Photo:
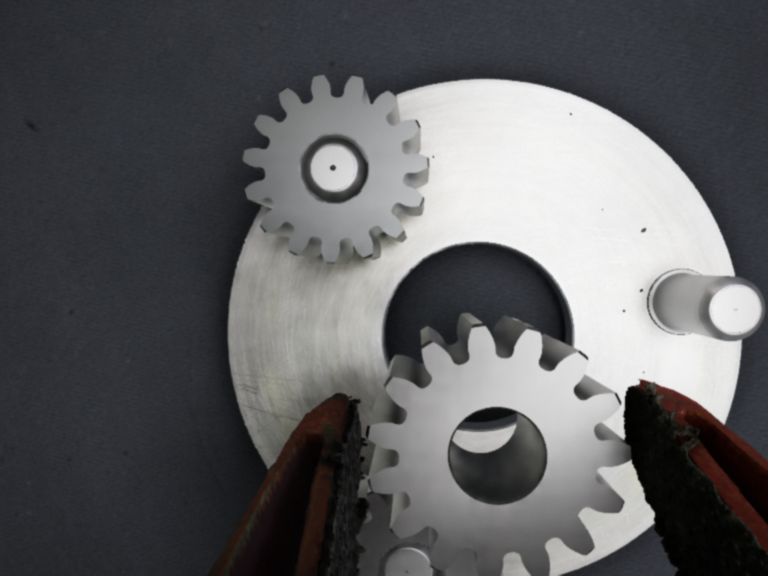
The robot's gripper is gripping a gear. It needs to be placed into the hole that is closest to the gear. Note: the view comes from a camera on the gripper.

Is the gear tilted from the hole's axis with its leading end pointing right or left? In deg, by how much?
0.4° left
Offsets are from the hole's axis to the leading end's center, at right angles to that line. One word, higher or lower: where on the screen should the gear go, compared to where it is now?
higher
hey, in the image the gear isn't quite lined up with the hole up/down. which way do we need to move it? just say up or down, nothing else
up
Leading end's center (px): [479, 415]
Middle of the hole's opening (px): [477, 337]
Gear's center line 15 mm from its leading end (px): [489, 437]
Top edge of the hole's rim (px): [477, 242]
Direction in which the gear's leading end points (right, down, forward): [0.06, -0.02, 1.00]
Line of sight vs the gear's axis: 15.4°
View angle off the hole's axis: 9.3°
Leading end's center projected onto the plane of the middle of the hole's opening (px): [465, 379]
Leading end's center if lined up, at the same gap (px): [495, 360]
